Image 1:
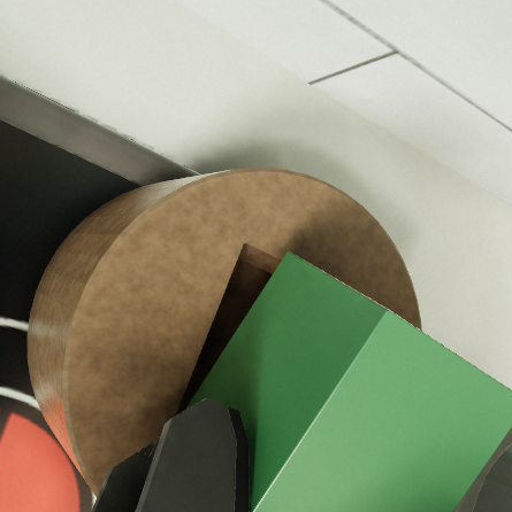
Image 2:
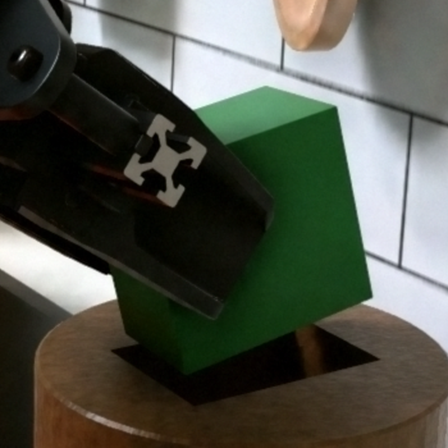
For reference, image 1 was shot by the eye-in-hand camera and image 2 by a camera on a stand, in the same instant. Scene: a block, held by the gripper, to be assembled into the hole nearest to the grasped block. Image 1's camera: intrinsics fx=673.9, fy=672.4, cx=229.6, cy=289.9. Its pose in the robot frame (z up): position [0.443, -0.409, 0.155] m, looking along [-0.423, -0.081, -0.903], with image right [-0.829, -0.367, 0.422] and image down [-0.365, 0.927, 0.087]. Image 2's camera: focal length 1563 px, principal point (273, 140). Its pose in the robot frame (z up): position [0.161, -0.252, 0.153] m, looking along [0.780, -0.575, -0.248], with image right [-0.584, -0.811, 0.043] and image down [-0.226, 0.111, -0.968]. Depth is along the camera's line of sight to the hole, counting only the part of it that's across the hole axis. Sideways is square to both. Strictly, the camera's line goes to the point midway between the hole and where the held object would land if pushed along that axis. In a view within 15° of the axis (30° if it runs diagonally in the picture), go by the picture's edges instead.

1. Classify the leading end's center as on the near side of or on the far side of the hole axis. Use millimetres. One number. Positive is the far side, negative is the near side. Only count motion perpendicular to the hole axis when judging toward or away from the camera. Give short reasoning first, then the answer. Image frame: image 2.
Image 2: leading end at (248, 316), hole at (245, 355)
Image 1: leading end at (285, 376), hole at (266, 370)
Let g be the gap along the axis, d the offset away from image 2's camera, and s the offset to the right in image 2
s ≈ 0.1 mm
In image 2 it looks 6.9 mm out along the axis: 0.93 g + 0.38 d = 6.9
In image 1 it looks 3.6 mm out along the axis: 0.51 g - 0.71 d + 0.49 s = 3.6
Solving: g = 7.3 mm, d = 0.3 mm
Final answer: +0.3

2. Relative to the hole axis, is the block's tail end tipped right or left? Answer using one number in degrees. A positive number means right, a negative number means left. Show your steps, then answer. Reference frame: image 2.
Leading end at (248, 316)
10 mm back along its center line: (237, 266)
If it were straight, that would be at (250, 264)
The difference has a component of 13.0 px left
At about 5.56 px/mm, that's 13.0 / 5.56 = 2.3 mm
Its tail end leans asin(2.3 / 10) = 13° that way, so its leading end points right
Final answer: -13

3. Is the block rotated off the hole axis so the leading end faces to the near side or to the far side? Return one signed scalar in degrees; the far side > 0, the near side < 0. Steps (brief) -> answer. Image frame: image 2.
If it were straight, the block would be seen about 69° from end-on
It's seen about 67° from end-on
Its tail end leans 69 - 67 = 2° to the near side, so its leading end points to the far side
Final answer: +2

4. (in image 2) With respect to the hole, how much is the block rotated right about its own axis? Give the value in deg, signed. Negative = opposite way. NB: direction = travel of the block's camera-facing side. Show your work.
Across its leading end, its midline runs from (154, 354) to (337, 280)
Matched to the hole, that would run from (160, 357) to (330, 277)
So it's rolled about 7° left
Final answer: -7
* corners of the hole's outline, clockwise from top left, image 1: (244, 242), (360, 298), (287, 490), (160, 452)
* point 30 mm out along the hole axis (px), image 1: (361, 409)
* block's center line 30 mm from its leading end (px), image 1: (356, 456)
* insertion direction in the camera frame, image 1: [-0.42, -0.09, 0.90]
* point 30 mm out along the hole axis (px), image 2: (252, 197)
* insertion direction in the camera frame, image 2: [-0.04, 0.97, 0.25]
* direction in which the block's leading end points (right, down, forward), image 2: [0.19, 0.94, 0.29]
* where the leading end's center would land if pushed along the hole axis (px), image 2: (246, 354)
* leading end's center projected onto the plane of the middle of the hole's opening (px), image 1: (266, 368)

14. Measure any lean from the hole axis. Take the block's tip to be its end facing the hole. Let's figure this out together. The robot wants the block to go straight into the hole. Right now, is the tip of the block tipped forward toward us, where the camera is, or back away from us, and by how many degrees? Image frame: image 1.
Back away from us, 6 degrees.

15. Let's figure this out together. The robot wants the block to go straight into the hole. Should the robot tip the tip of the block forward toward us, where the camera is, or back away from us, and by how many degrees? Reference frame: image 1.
Forward toward us, 6 degrees.

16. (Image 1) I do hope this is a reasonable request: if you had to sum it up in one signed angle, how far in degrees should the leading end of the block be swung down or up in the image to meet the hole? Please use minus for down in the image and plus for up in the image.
-13°
